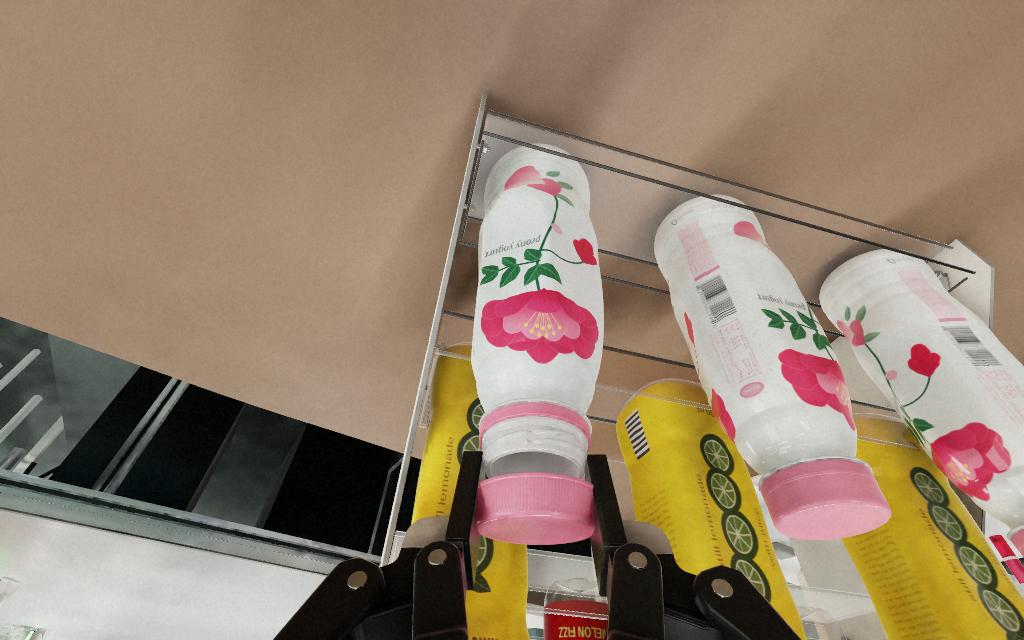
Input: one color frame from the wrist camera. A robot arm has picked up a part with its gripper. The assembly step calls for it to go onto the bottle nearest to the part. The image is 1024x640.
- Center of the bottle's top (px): (534,473)
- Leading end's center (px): (535,493)
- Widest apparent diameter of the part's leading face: 124 px
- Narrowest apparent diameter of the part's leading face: 39 px
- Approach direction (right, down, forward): [0.04, -0.71, 0.70]
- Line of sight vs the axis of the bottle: 64.8°
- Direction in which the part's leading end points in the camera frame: [0.02, -0.78, 0.62]
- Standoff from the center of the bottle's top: 7.0 mm
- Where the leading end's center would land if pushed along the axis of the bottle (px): (535,473)
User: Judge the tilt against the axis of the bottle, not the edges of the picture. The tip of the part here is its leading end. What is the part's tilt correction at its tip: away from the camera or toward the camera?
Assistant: The tip needs 6.1° away from the camera.
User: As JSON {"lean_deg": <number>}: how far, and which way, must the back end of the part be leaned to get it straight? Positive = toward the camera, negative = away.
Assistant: {"lean_deg": 6.1}
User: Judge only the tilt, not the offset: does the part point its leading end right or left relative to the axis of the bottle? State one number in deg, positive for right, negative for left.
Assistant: -0.9
